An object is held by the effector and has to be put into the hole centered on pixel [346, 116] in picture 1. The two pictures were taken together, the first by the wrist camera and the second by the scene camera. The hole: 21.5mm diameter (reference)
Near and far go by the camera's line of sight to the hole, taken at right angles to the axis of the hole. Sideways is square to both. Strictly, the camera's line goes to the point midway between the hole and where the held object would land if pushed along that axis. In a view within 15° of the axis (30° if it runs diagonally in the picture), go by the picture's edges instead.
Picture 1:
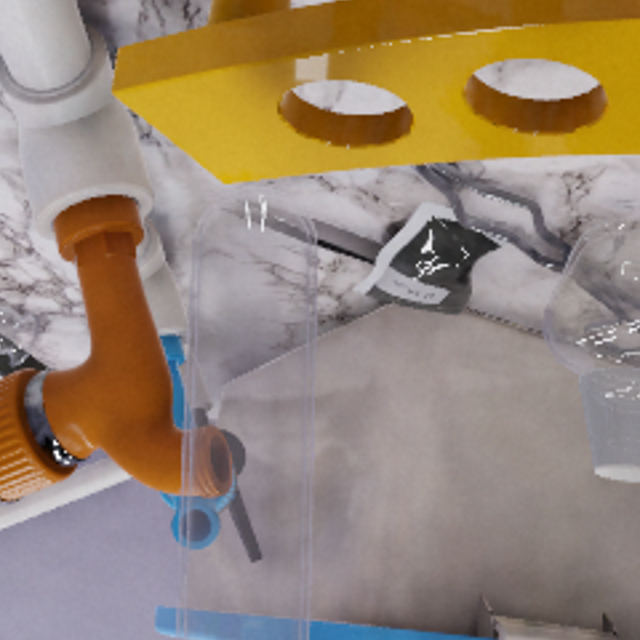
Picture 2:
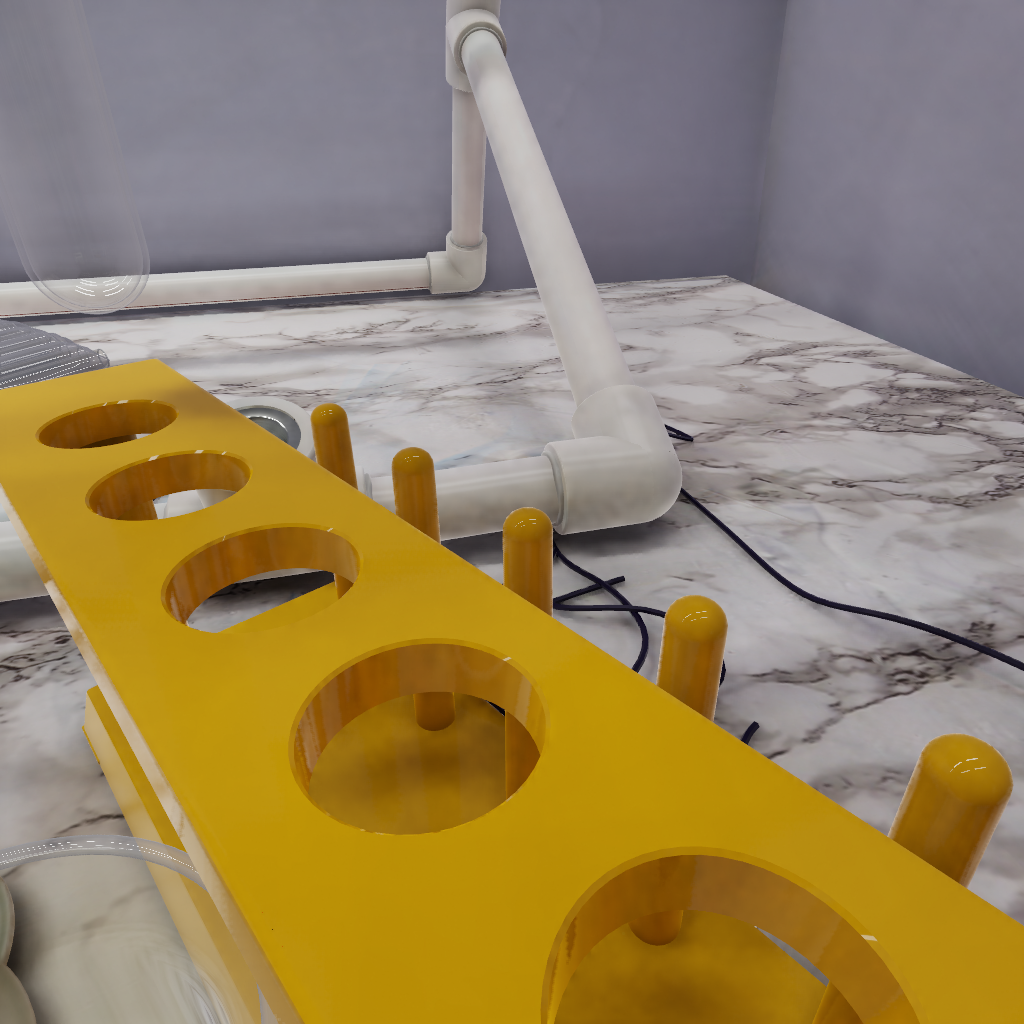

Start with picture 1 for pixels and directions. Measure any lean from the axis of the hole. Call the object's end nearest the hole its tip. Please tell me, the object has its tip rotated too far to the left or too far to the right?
Too far to the left.

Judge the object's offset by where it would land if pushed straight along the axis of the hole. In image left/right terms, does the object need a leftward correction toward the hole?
No

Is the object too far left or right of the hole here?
left

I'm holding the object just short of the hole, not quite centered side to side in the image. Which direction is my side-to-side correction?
Rightward.
